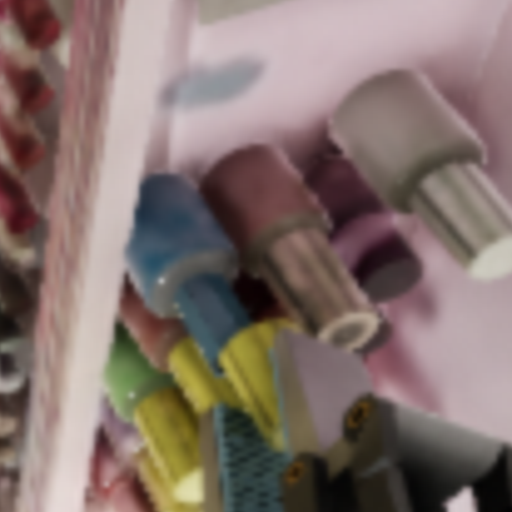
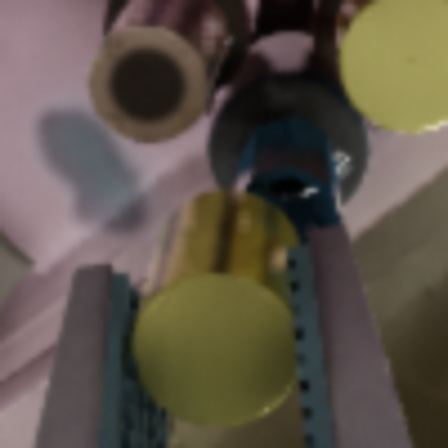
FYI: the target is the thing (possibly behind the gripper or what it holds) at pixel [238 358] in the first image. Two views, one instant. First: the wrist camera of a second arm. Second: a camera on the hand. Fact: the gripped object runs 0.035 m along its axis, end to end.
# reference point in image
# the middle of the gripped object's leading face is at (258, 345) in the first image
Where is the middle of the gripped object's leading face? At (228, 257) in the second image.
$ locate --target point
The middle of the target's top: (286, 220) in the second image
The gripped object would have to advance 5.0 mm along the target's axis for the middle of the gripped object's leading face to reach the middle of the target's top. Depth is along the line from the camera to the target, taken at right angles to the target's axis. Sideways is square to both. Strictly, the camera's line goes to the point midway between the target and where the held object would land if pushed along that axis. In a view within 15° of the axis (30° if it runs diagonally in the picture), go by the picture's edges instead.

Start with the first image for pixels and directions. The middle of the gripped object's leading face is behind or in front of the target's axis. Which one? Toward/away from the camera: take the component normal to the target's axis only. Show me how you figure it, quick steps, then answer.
The first image: leading end at (258, 345), target at (238, 358)
The second image: leading end at (228, 257), target at (286, 220)
Let g be the gap along the axis, d the offset away from the first image's camera, and s the offset to the right in the first image
s ≈ 6.0 mm
In the first image it looks -0.5 mm out along the axis: 0.78 g + 0.62 d = -0.5
In the second image it looks 5.7 mm out along the axis: 0.31 g - 0.88 d - 0.36 s = 5.7
Solving: g = 5.0 mm, d = -7.2 mm
Answer: in front
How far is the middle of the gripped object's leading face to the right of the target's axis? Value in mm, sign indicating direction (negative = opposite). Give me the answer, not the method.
+6.0
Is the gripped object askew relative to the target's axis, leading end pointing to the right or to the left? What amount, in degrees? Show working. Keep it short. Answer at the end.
Leading end at (258, 345)
10 mm back along its center line: (271, 368)
If it were straight, that would be at (272, 367)
The difference has a component of 0.4 px to the left
At about 4.08 px/mm, that's 0.4 / 4.08 = 0.1 mm
Its tail end leans asin(0.1 / 10) = 1° that way, so its leading end points to the right
Answer: 1° right
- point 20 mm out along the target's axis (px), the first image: (264, 402)
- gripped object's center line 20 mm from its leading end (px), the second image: (222, 307)
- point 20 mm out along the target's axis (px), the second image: (285, 266)
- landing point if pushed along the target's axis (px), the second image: (229, 246)
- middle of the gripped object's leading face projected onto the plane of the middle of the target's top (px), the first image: (251, 334)
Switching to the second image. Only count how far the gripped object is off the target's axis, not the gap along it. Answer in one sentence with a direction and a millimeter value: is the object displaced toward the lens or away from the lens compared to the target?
It is displaced 4.9 mm away from the lens.
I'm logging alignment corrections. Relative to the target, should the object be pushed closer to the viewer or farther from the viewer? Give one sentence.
It should be pushed closer to the viewer.
